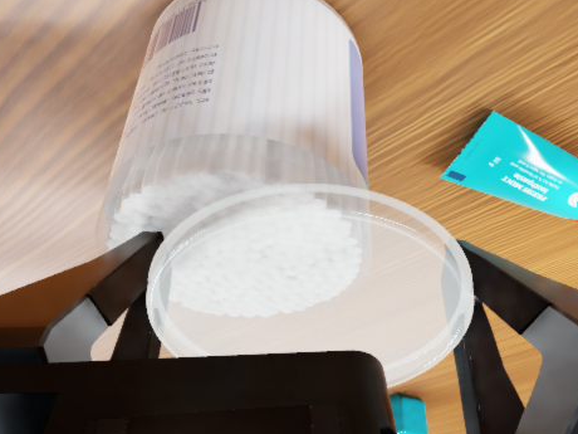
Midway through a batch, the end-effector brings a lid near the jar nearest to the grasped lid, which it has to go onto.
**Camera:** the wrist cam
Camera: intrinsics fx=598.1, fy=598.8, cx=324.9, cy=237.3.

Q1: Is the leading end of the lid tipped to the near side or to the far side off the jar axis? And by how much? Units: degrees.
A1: far side, 7°
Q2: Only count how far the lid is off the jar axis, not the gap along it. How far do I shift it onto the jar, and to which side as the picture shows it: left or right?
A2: 20 mm to the left
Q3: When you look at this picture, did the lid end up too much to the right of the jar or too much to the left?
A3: right
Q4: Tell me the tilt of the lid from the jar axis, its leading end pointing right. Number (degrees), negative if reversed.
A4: 0
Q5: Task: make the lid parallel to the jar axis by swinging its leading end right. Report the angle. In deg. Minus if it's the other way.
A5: 0
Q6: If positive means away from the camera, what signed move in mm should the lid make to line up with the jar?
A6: +8 mm
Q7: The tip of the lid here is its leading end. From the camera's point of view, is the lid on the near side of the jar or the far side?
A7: The near side.
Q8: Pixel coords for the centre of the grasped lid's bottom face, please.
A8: (311, 301)
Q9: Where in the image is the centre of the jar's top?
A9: (236, 258)
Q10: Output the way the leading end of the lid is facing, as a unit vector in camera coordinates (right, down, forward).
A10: [-0.01, -0.73, 0.68]
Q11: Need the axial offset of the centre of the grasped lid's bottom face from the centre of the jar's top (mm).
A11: 17 mm
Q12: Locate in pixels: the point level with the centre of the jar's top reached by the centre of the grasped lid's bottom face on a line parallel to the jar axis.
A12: (312, 247)
